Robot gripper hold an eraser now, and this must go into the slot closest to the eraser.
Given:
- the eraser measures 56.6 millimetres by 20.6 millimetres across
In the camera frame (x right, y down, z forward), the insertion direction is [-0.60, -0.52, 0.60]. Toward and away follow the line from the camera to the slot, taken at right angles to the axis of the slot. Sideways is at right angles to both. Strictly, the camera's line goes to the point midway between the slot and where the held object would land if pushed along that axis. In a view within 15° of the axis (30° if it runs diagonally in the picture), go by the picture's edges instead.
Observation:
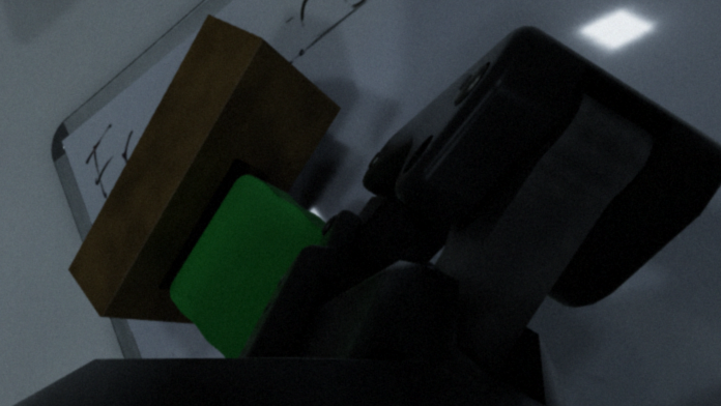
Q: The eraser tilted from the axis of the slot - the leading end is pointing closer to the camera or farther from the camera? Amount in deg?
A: 4° closer
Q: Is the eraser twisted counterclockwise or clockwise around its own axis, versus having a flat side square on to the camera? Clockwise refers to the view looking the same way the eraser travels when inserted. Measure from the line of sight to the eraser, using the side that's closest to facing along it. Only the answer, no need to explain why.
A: counterclockwise
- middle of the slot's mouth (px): (214, 231)
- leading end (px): (218, 236)
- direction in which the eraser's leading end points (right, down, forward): [-0.63, -0.55, 0.55]
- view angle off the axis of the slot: 50°
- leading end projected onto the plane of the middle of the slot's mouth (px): (214, 232)
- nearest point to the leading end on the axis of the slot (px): (219, 235)
